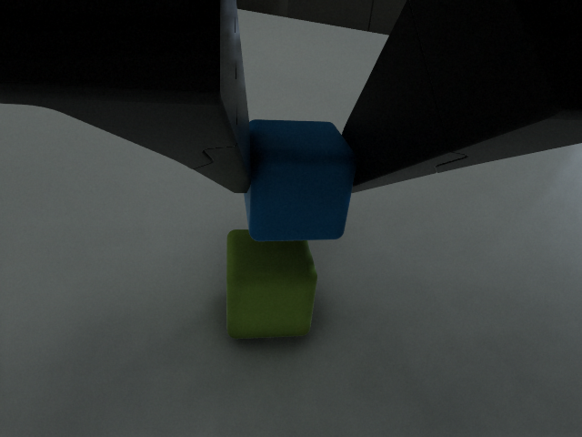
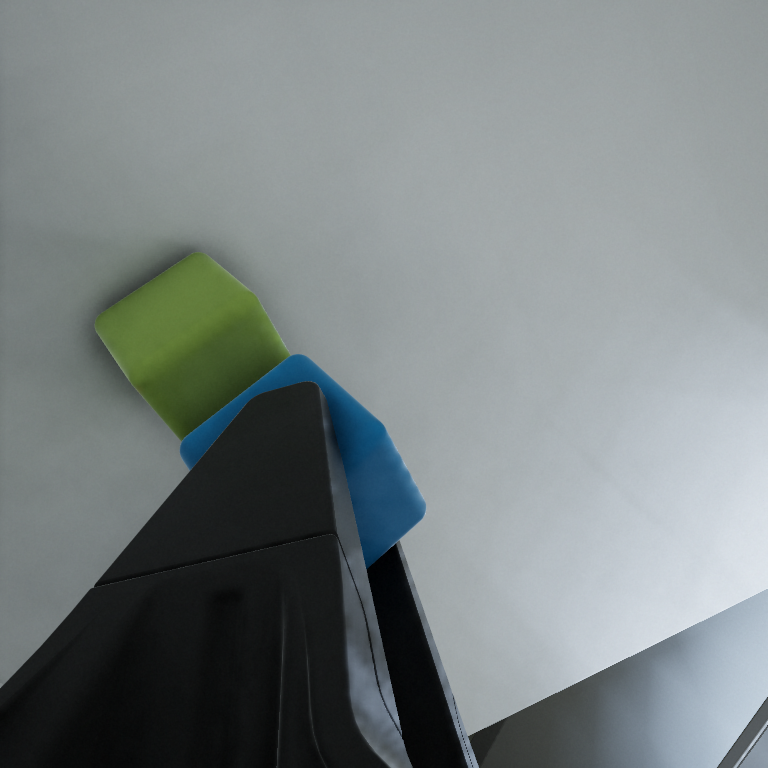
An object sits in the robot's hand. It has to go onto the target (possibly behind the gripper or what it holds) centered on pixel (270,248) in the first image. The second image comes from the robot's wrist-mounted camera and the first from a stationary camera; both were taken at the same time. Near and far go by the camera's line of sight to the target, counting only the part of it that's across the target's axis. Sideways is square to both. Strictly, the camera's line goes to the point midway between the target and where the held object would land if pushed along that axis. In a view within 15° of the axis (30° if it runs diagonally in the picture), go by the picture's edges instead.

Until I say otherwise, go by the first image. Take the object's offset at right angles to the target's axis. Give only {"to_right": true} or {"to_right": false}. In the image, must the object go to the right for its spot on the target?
{"to_right": false}

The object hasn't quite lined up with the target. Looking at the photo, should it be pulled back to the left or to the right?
It should be pulled back to the left.

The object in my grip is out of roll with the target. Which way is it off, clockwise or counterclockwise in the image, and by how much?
Counterclockwise, by 2°.
